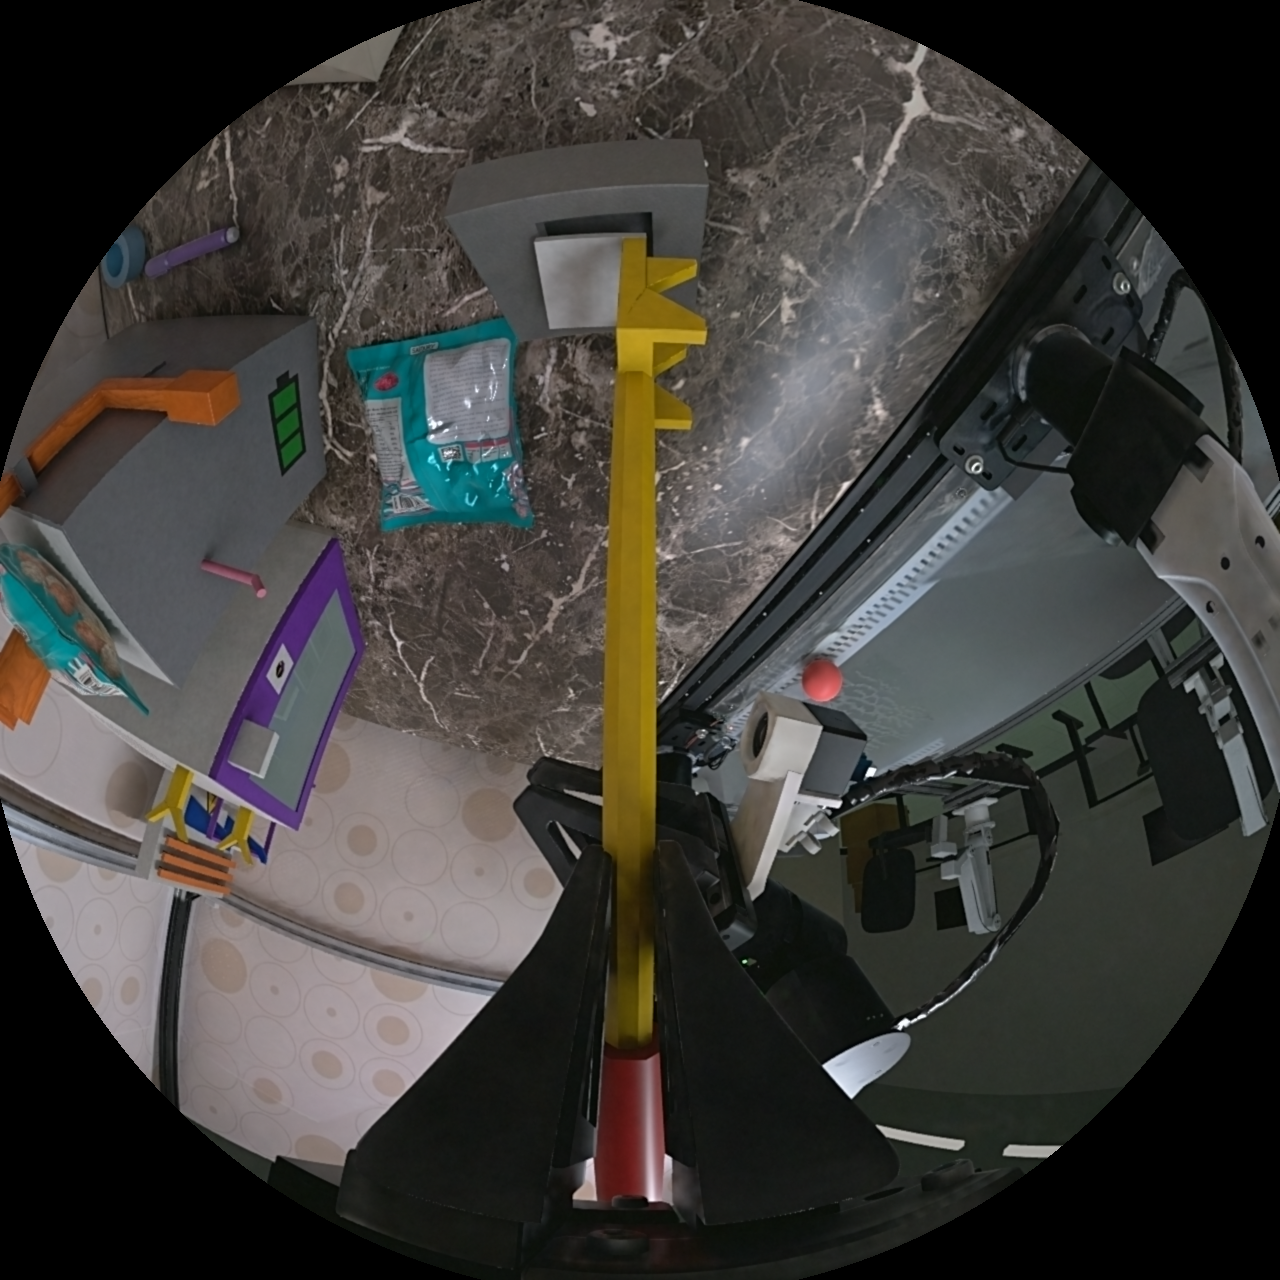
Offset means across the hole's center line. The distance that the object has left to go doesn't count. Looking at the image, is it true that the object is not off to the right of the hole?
Yes
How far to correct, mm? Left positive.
-2.4 mm
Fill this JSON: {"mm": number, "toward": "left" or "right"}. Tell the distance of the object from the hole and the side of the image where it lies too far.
{"mm": 2.4, "toward": "left"}
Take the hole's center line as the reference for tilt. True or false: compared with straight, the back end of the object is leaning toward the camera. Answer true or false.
true
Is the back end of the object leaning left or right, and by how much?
Left, 3°
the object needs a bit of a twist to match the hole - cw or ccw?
ccw
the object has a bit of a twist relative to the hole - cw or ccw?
cw
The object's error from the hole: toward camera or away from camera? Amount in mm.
Away from camera, 5.1 mm.
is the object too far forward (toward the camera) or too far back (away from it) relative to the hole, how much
too far back, 5.1 mm
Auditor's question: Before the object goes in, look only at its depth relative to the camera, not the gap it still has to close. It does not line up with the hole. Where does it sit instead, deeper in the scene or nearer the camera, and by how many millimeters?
Deeper in the scene, 5.1 mm
